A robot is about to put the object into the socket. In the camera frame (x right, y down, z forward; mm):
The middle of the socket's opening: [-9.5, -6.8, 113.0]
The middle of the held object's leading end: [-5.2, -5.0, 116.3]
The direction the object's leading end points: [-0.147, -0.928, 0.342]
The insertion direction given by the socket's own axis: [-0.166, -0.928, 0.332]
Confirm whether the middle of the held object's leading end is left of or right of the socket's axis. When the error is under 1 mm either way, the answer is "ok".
right
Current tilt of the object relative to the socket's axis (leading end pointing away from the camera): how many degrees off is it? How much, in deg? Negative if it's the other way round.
1
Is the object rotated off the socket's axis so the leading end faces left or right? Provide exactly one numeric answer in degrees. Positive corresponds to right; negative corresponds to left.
1
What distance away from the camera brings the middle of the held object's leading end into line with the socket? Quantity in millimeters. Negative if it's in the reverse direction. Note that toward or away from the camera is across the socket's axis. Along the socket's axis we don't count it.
-3.7
